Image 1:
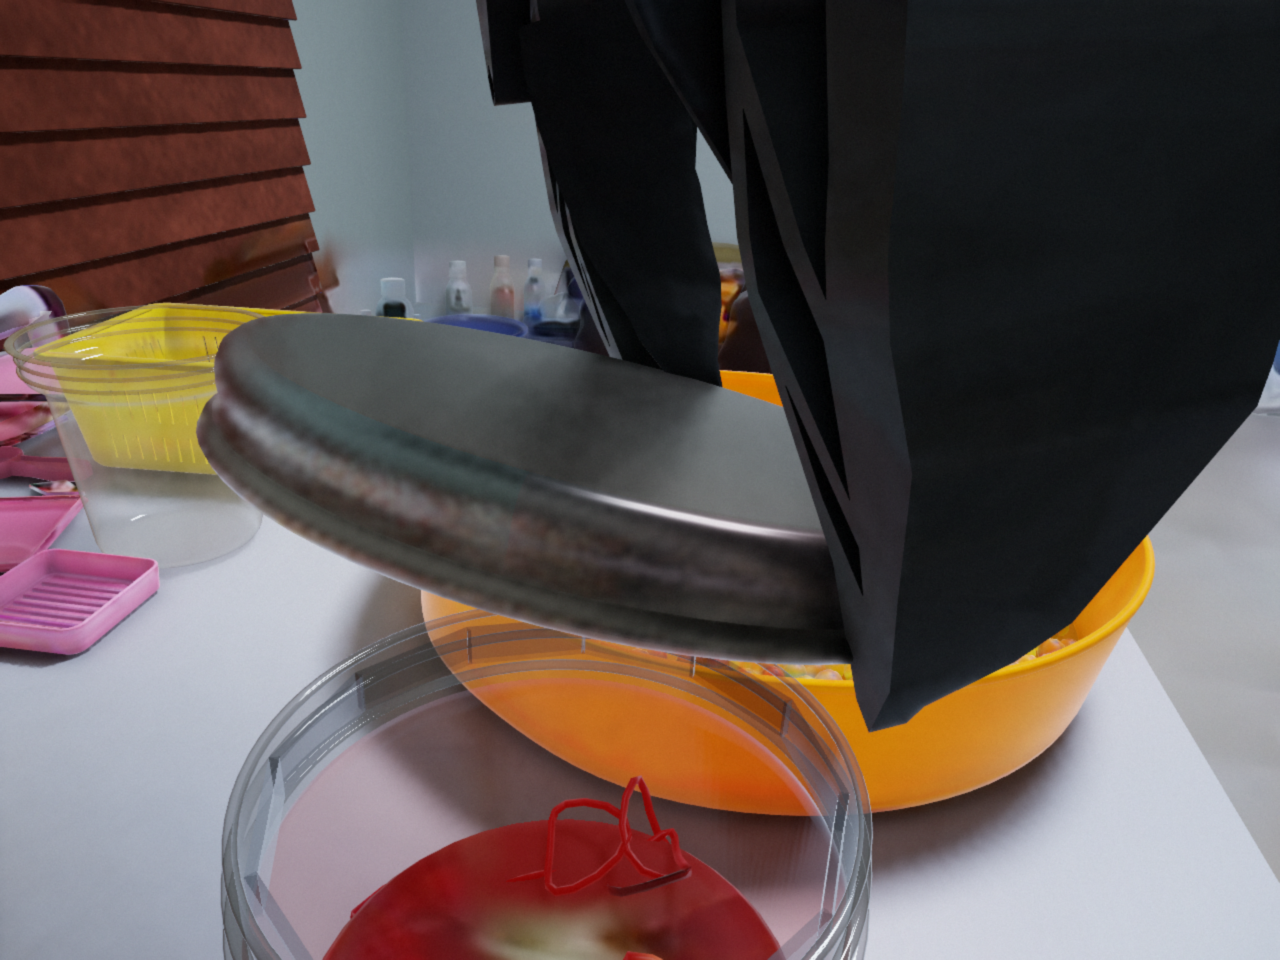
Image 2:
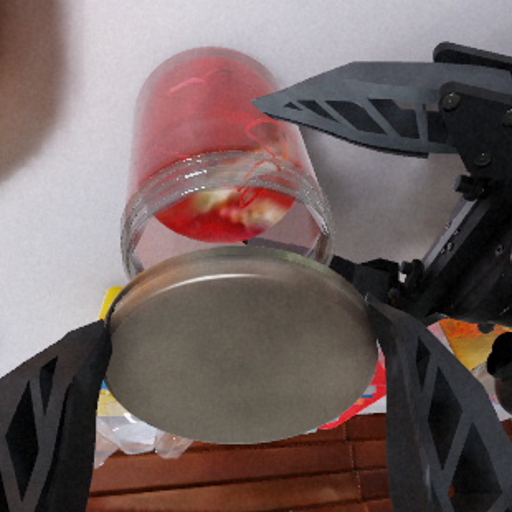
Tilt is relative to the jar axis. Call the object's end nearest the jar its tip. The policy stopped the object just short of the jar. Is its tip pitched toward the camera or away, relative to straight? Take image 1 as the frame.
Its tip is pitched toward the camera.

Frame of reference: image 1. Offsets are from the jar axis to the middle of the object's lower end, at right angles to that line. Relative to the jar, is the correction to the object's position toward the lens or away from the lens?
Toward the lens

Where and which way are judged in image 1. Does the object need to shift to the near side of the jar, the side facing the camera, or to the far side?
near

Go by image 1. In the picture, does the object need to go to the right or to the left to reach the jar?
It needs to go to the left.

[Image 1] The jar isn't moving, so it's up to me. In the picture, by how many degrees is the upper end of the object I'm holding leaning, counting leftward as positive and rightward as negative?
-12°

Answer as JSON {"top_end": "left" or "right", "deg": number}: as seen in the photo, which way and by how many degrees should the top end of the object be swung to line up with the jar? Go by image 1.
{"top_end": "left", "deg": 12}
